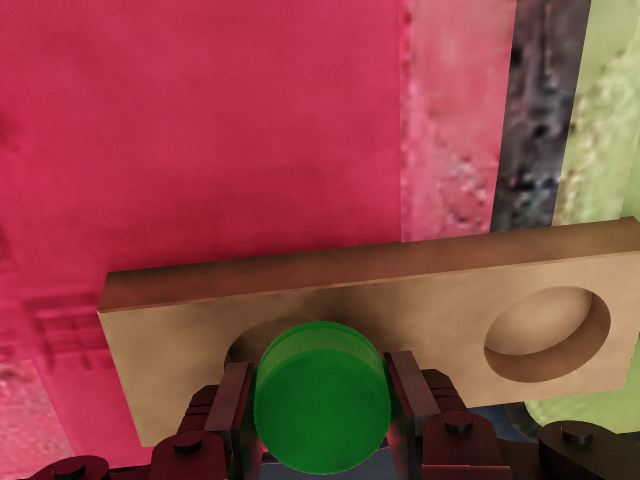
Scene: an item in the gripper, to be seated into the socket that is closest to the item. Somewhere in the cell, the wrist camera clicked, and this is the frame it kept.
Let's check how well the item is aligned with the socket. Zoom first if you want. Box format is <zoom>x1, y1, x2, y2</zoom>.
<zoom>200, 180, 500, 480</zoom>
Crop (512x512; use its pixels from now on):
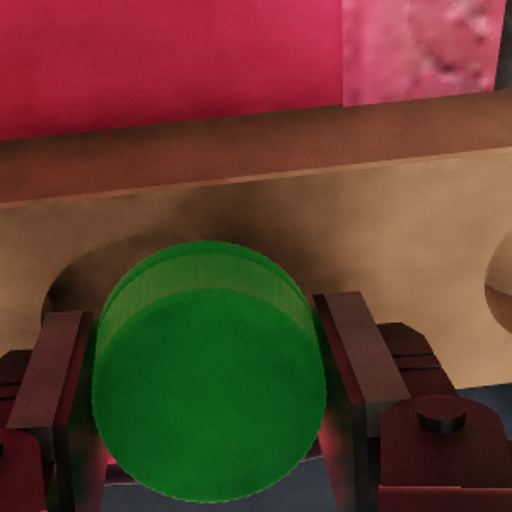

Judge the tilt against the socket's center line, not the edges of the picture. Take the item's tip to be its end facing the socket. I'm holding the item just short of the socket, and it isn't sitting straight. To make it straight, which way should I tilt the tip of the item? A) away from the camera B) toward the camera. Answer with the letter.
B

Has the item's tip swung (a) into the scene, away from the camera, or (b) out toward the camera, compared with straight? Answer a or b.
a

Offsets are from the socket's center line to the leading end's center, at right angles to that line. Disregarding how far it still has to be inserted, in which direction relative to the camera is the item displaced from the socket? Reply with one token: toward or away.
toward

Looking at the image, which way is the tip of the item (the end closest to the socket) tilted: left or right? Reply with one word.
right

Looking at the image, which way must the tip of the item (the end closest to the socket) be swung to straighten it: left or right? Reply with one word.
left
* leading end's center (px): (206, 340)
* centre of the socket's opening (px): (153, 318)
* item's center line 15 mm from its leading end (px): (209, 394)
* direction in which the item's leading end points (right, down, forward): [-0.02, -0.25, 0.97]
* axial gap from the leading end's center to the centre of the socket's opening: 6.7 mm
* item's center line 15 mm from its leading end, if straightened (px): (218, 425)
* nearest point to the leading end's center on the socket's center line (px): (156, 353)
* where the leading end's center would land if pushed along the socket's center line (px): (201, 306)
